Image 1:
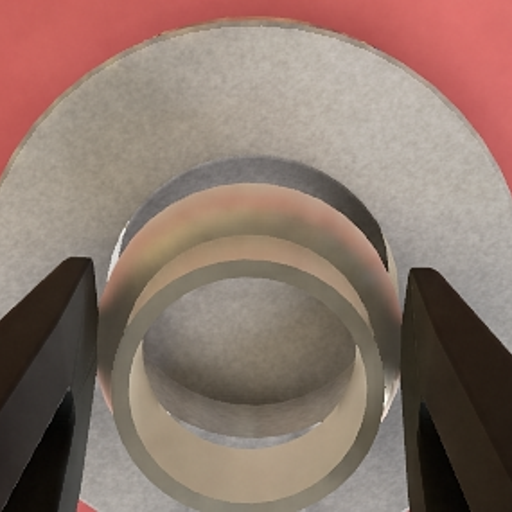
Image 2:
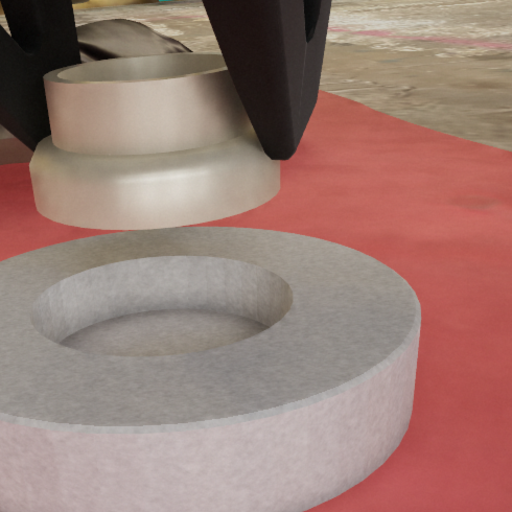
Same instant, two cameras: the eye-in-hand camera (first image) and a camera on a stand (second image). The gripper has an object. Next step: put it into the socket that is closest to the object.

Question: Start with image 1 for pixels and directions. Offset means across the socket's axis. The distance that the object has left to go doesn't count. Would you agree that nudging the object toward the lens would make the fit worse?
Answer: Yes
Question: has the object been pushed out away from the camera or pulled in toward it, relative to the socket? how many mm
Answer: pulled in toward the camera, 2.2 mm
